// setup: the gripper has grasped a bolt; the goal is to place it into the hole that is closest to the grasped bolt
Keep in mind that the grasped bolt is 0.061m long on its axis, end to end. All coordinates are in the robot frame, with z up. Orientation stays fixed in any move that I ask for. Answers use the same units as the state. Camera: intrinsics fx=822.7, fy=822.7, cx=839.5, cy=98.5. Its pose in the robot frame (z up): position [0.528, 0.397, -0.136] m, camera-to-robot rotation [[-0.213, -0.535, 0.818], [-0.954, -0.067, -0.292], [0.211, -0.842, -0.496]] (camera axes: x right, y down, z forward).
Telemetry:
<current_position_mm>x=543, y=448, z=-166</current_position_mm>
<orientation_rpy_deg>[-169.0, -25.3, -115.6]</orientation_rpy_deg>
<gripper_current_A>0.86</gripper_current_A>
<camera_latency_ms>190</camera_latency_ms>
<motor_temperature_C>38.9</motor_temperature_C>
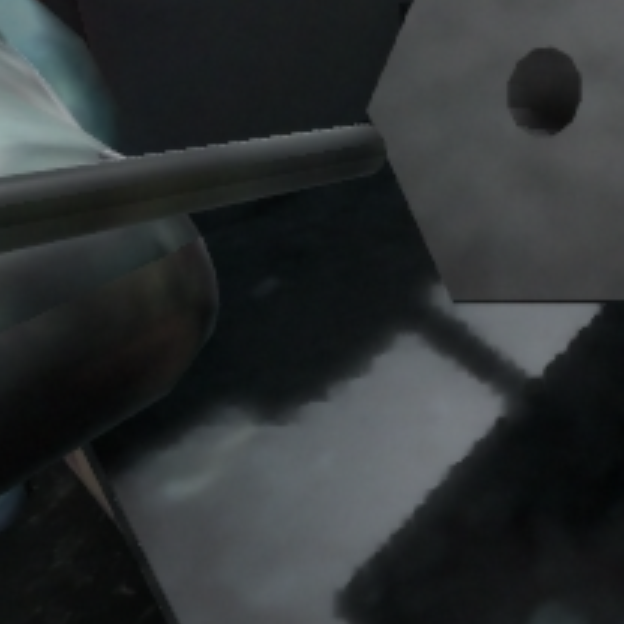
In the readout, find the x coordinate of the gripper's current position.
543
